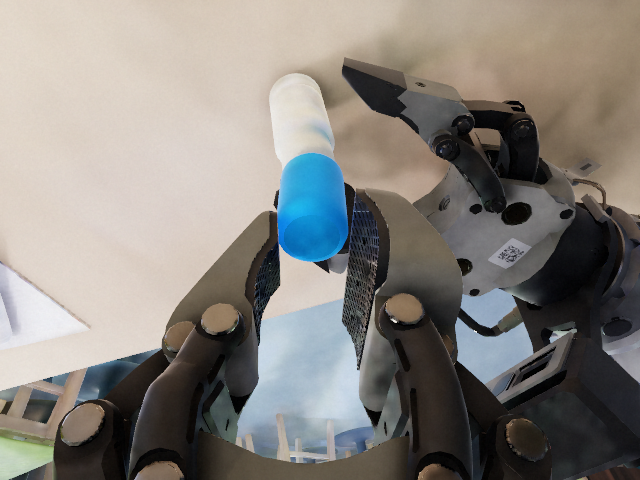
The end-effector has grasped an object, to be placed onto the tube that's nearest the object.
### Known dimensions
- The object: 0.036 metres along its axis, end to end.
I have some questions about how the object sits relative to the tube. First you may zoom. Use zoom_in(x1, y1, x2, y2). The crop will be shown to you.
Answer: zoom_in(240, 110, 410, 280)
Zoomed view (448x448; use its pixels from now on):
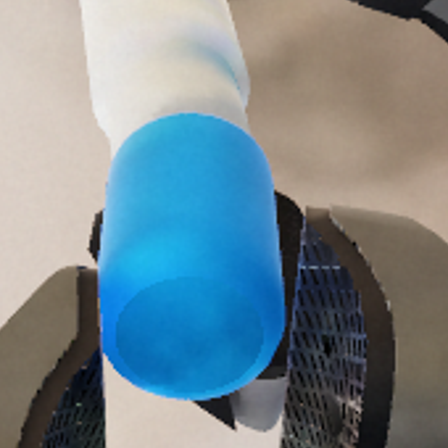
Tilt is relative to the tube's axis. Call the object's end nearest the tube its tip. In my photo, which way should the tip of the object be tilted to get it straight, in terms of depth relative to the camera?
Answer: Toward the camera
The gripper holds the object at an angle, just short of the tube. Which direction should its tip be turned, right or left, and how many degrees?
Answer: Left, 6 degrees
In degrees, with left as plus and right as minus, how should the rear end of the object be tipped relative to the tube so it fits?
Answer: -6°
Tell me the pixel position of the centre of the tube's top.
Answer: (184, 161)
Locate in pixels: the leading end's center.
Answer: (190, 186)
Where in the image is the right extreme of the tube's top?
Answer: (255, 146)
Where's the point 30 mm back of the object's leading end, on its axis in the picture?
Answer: (189, 307)
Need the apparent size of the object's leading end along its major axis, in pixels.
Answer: 165 px
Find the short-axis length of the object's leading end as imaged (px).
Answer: 143 px
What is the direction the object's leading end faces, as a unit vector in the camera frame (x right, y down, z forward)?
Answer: [-0.01, -0.63, 0.78]
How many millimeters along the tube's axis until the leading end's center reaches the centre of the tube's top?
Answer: 6.0 mm
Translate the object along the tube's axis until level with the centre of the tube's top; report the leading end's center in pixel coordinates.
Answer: (185, 162)
